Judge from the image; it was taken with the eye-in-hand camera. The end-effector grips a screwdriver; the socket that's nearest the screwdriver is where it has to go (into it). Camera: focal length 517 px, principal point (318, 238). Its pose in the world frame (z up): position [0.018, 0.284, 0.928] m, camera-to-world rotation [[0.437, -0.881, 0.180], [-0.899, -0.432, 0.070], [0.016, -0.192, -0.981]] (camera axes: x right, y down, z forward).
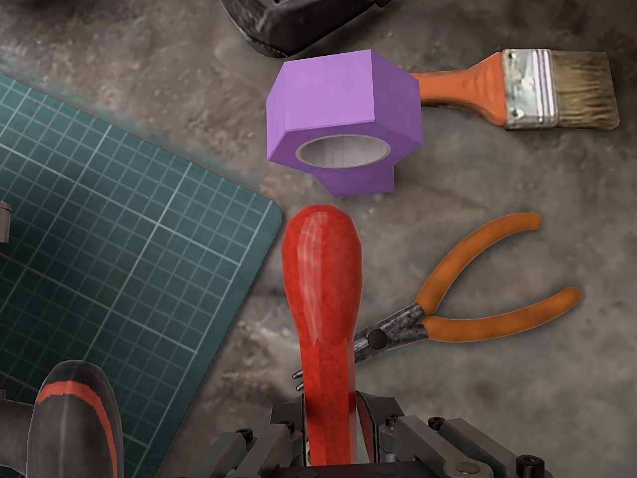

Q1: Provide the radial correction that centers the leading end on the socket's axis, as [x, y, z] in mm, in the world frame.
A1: [5.4, -10.3, -3.9]

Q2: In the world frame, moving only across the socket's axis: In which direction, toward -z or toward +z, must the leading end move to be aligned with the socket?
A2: -z

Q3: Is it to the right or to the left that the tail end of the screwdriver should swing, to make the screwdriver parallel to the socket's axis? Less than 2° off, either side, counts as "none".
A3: none

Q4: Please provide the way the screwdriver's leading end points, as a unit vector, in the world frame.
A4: [0.86, 0.49, 0.14]

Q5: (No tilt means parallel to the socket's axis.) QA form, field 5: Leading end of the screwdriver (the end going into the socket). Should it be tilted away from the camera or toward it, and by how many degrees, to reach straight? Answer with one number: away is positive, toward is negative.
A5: 8.1°

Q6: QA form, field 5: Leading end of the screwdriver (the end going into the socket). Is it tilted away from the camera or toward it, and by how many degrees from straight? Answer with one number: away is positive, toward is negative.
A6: -8.1°

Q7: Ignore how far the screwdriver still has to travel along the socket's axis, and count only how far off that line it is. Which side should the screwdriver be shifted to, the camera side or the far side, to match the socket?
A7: The far side, 4 mm.
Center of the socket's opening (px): (342, 152)
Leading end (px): (318, 206)
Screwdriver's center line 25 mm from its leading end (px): (322, 264)
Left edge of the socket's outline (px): (299, 154)
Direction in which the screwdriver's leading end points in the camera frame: [-0.06, -1.00, 0.05]
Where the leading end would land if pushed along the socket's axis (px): (317, 150)
